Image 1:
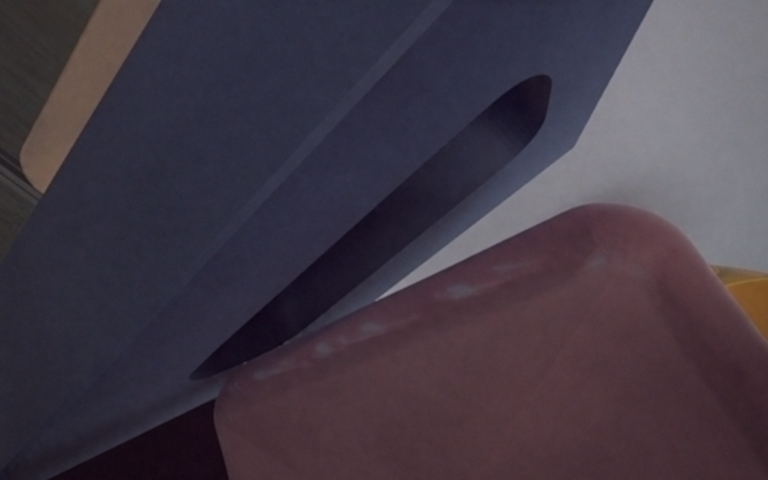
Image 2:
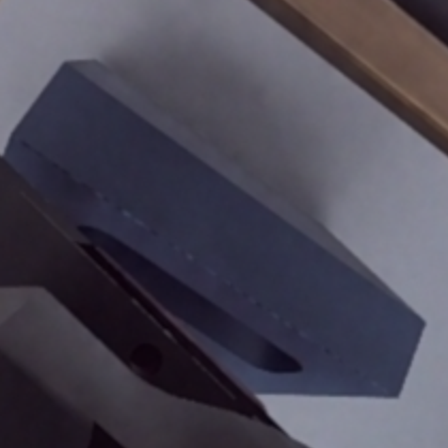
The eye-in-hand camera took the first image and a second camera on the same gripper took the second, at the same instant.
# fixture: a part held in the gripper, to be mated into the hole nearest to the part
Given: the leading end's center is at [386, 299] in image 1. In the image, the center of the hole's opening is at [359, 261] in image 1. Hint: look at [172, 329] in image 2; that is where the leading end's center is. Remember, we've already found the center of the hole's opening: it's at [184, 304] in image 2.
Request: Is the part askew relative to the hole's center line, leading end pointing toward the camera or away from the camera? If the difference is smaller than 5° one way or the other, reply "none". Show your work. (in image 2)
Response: If it were straight, the part would be seen about 75° from end-on
It's seen about 68° from end-on
Its rear end leans 75 - 68 = 7° toward the camera, so its leading end points away from the camera
=> Away

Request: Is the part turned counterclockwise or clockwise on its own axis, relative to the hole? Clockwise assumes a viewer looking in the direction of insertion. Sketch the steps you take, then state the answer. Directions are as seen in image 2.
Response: Across its leading end, its midline runs from [84, 246] to [257, 410]
Matched to the hole, that would run from [85, 245] to [255, 410]
So it's rolled about 2° counterclockwise
=> Counterclockwise

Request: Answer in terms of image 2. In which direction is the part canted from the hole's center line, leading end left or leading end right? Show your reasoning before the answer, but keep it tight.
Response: Leading end at [172, 329]
10 mm back along its center line: [151, 355]
If it were straight, that would be at [155, 359]
The difference has a component of 5.7 px left
At about 3.56 px/mm, that's 5.7 / 3.56 = 1.6 mm
Its rear end leans asin(1.6 / 10) = 9° that way, so its leading end points right
=> Right
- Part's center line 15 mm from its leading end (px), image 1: [420, 385]
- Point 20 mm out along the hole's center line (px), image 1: [423, 358]
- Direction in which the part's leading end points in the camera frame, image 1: [-0.37, -0.89, 0.28]
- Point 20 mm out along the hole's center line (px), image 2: [152, 363]
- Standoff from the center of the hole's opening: 8.5 mm
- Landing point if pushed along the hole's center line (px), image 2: [185, 304]
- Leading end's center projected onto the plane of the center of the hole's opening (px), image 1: [360, 260]
